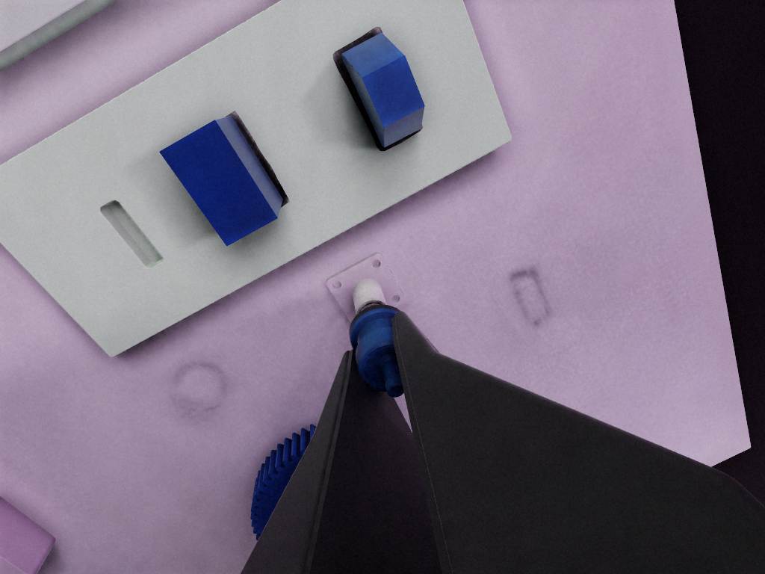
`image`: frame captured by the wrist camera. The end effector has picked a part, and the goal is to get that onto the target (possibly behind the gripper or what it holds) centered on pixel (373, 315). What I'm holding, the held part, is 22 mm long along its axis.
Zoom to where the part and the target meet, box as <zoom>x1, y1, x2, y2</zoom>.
<zoom>320, 240, 470, 390</zoom>
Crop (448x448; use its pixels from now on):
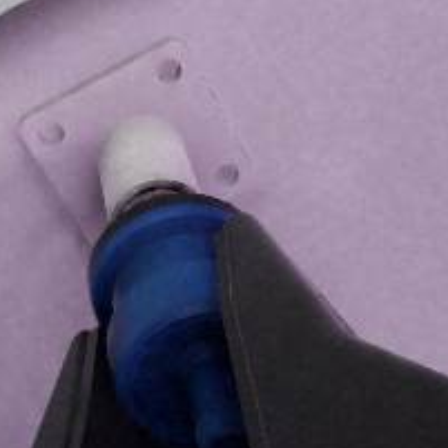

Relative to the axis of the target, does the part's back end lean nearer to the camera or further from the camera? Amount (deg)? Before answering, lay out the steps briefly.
Leading end at (175, 267)
20 mm back along its center line: (222, 431)
If it were straight, that would be at (216, 411)
The difference has a component of 22.0 px further from the camera
At about 12.36 px/mm, that's 22.0 / 12.36 = 1.8 mm
Its back end leans asin(1.8 / 20) = 5° that way, so its leading end points nearer to the camera
So: 5 deg further

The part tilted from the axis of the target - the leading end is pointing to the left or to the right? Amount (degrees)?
0 deg
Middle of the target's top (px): (160, 226)
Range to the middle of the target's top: 11.3 cm
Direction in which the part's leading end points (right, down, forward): [-0.16, -0.47, 0.87]
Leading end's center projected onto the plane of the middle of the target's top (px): (164, 227)
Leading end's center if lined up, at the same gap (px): (170, 266)
